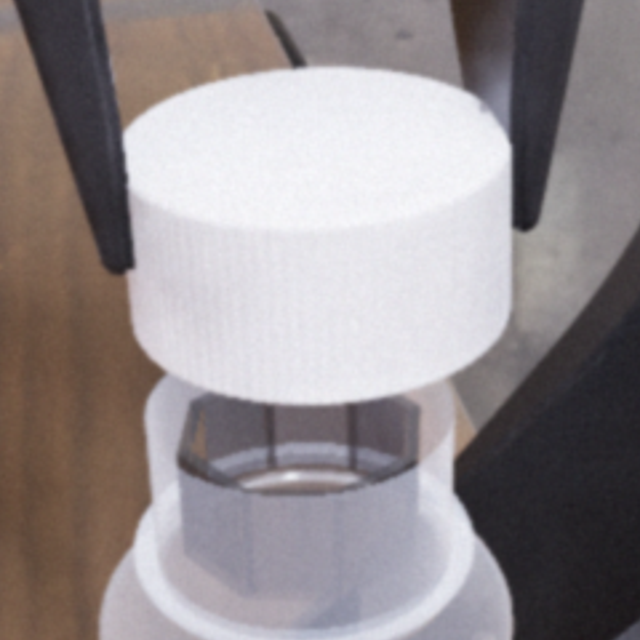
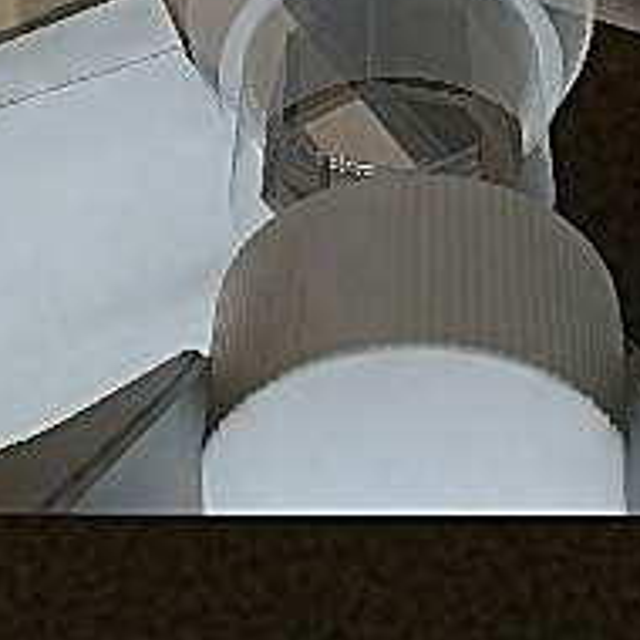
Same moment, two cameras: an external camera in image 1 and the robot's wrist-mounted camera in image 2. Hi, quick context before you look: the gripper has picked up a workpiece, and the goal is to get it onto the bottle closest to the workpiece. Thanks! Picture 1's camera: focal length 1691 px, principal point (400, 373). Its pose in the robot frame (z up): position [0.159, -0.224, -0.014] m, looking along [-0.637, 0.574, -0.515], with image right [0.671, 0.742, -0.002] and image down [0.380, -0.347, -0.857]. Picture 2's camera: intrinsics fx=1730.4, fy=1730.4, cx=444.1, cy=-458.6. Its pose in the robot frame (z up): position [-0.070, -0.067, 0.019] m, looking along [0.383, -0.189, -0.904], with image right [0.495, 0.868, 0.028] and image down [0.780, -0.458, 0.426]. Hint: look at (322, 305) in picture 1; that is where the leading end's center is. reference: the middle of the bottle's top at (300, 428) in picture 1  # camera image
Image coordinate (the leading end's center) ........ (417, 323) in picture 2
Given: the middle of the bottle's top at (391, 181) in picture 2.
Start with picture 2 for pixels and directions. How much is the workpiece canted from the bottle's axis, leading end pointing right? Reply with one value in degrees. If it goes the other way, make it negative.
1
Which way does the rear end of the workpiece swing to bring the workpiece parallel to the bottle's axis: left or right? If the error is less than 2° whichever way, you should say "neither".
neither
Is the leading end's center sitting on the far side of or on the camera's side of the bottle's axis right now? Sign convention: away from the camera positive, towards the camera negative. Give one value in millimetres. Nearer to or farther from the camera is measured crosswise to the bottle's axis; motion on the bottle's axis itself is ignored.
2
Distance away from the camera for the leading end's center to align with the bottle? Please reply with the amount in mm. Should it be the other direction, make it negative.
-2
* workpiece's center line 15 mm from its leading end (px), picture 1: (314, 165)
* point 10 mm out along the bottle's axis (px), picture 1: (297, 344)
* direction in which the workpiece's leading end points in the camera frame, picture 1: [0.02, 0.86, 0.52]
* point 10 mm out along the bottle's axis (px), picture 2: (391, 262)
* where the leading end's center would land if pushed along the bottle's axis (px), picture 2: (415, 195)
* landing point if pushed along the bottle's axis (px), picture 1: (326, 435)
